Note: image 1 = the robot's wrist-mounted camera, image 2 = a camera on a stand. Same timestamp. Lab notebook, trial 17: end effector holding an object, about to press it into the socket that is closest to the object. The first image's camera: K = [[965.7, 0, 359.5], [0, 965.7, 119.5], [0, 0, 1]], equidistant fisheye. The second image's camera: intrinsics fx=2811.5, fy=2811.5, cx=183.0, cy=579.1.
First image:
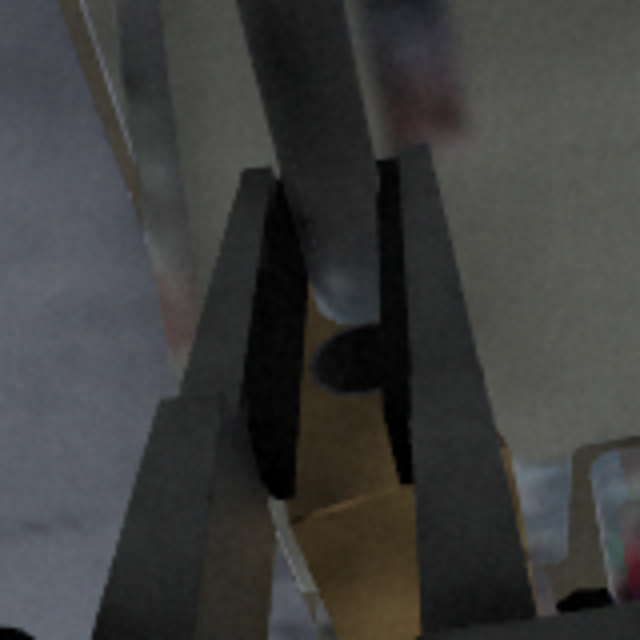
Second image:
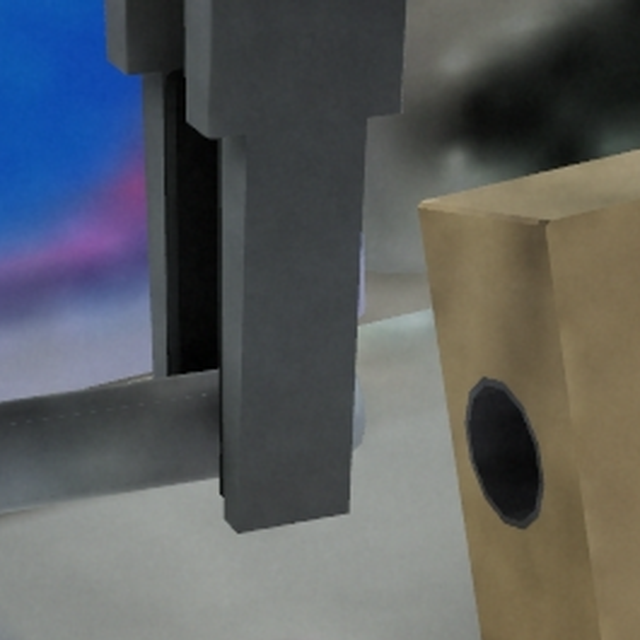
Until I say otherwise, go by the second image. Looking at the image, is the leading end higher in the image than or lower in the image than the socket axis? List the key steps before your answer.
Leading end at (348, 403), socket at (503, 453)
Gap along the axis ≈ 18.2 mm
Pushed straight in, it lands at (488, 366)
Its miss has a component of 87.8 px toward the top of the picture
Scale that way ≈ 8.63 px/mm
Offset = 87.8 / 8.63 = 10.2 mm
Answer: higher
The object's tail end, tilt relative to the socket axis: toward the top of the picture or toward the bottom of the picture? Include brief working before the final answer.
Leading end at (348, 403)
30 mm back along its center line: (100, 441)
If it were straight, that would be at (105, 466)
The difference has a component of 25.4 px toward the top of the picture
At about 9.11 px/mm, that's 25.4 / 9.11 = 2.8 mm
Its tail end leans asin(2.8 / 30) = 5° that way, so its leading end points toward the bottom of the picture
Answer: up
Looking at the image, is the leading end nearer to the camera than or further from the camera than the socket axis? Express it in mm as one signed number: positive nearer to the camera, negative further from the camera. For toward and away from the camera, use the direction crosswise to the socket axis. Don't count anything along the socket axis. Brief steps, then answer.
The second image: leading end at (348, 403), socket at (503, 453)
The first image: leading end at (359, 299), socket at (366, 357)
Let g be the gap along the axis, d the offset away from the second image's camera, and s the offset downward in the second image
s ≈ -10.2 mm
In the second image it looks 15.4 mm out along the axis: 0.9 g + 0.44 d + 0.01 s = 15.4
In the first image it looks 1.2 mm across the axis (right is positive): 0.95 d - 0.31 s = 1.2
Solving: g = 18.2 mm, d = -2.1 mm
Answer: 2.1
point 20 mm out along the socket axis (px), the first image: (336, 252)
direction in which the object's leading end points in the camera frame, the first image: [0.18, 0.85, 0.50]
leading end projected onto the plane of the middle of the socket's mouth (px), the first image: (386, 396)
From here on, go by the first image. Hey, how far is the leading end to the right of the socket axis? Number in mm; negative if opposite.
1.3
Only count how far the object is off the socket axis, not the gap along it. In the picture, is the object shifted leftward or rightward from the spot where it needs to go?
It's shifted rightward.
